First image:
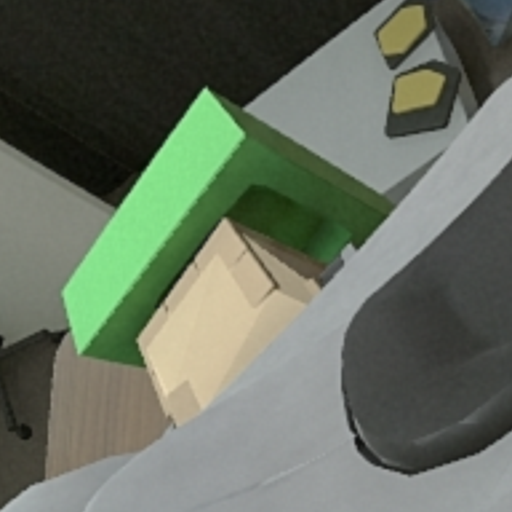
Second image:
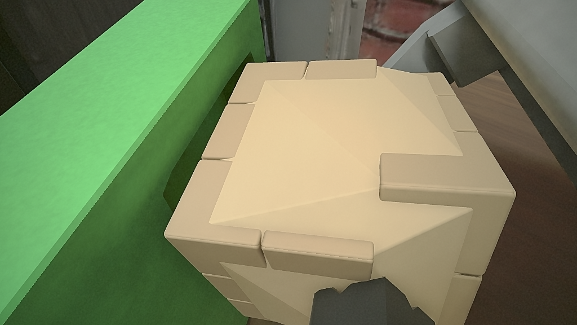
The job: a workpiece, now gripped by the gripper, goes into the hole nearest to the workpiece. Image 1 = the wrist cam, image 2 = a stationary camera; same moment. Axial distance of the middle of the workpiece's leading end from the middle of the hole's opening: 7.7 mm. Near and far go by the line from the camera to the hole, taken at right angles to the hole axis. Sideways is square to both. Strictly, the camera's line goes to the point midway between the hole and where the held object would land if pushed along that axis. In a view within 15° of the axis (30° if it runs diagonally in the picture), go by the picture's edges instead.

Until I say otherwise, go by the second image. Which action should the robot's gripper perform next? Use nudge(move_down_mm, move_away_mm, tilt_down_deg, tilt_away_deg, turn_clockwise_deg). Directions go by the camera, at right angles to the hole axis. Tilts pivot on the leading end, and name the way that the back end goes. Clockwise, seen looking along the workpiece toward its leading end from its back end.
nudge(-6.6, 10.3, 6, 2, 0)

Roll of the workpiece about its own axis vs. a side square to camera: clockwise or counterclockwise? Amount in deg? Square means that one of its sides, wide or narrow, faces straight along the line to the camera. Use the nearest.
Clockwise, 33°
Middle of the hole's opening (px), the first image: (258, 269)
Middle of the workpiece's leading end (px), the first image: (238, 302)
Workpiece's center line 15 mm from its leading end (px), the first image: (255, 330)
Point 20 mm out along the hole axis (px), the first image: (282, 307)
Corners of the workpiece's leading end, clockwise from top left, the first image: (224, 215), (333, 266), (249, 369), (135, 339)
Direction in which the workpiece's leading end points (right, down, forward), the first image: [-0.38, -0.44, 0.81]
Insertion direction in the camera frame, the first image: [-0.40, -0.52, 0.75]
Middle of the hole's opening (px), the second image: (237, 171)
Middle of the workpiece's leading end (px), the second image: (244, 194)
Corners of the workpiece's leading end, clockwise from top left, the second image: (246, 62), (279, 177), (242, 316), (160, 235)
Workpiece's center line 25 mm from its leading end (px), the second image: (327, 200)
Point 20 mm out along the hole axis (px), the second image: (294, 181)
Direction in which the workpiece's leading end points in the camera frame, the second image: [-0.97, -0.05, 0.24]
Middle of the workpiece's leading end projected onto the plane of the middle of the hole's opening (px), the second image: (221, 189)
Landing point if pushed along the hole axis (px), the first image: (230, 288)
